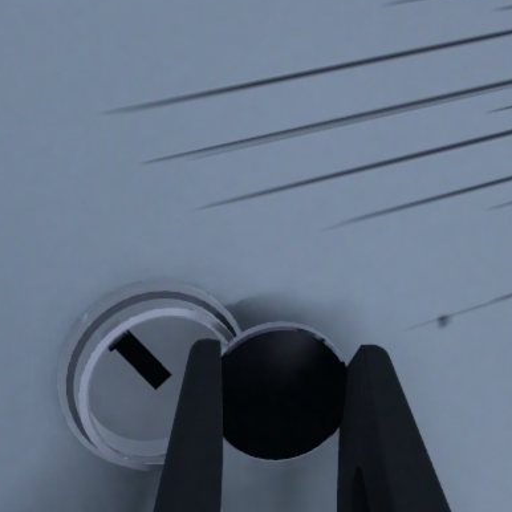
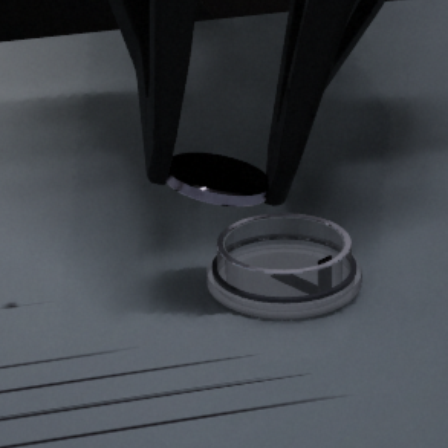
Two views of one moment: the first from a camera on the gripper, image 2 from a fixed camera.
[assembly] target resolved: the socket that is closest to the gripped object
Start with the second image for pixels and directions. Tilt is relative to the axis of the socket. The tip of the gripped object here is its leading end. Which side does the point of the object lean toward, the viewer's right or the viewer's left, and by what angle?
The viewer's left, 12.0°

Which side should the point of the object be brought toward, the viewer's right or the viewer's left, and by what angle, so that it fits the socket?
The viewer's right, 12.0°

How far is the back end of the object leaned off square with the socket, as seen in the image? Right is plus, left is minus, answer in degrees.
12.0°

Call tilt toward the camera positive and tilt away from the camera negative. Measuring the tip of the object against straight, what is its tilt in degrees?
+3.9°

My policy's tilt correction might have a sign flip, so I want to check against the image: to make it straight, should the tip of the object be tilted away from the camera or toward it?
The tip should be tilted away from the camera.

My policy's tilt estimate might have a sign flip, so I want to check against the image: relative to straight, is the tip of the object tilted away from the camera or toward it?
The tip is tilted toward the camera.

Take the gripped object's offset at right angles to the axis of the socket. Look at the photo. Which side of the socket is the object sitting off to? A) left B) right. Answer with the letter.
A

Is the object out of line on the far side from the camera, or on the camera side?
On the camera side, 4.8 mm.

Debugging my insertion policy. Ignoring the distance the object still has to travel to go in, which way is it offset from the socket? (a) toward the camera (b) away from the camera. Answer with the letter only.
a
